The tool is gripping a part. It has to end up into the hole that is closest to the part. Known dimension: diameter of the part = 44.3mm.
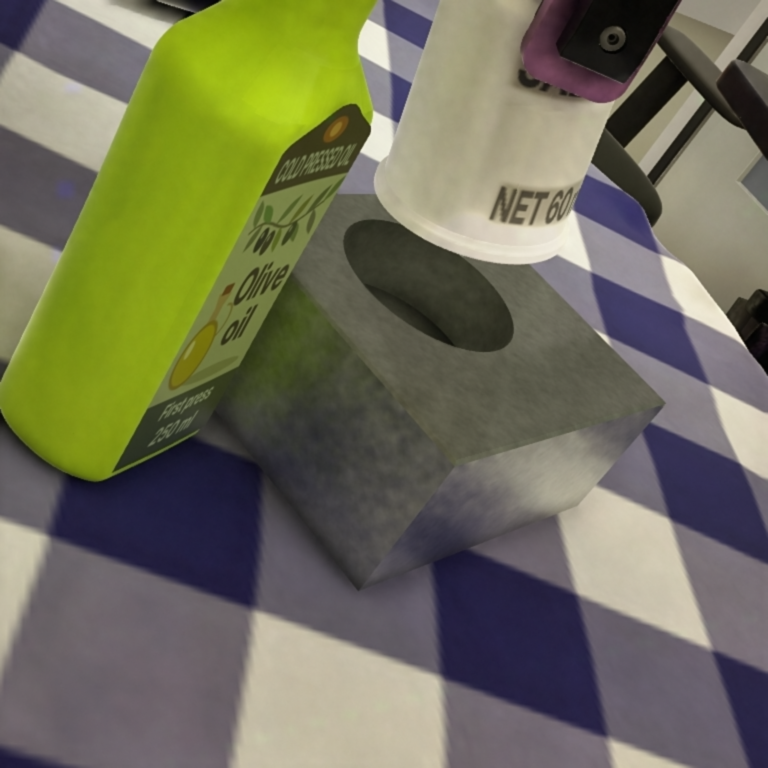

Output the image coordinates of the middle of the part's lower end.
(470, 208)
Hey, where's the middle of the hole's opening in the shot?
(430, 283)
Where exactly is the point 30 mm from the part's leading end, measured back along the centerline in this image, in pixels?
(515, 83)
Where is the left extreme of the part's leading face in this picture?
(378, 169)
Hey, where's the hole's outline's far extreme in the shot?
(452, 250)
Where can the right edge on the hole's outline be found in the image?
(511, 339)
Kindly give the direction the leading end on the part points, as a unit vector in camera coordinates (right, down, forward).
[-0.27, 0.77, 0.57]
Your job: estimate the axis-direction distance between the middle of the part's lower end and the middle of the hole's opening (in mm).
20.9 mm
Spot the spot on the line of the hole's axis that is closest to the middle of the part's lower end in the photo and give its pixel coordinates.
(479, 212)
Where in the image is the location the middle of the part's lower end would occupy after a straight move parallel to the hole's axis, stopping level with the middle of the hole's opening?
(422, 279)
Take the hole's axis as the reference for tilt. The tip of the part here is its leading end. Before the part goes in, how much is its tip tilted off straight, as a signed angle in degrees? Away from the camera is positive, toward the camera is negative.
+5°
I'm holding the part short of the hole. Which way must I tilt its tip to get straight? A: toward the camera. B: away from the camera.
A
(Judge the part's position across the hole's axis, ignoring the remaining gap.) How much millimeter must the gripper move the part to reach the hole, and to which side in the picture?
2.1 mm to the right
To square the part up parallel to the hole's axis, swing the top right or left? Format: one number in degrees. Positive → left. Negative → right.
-13
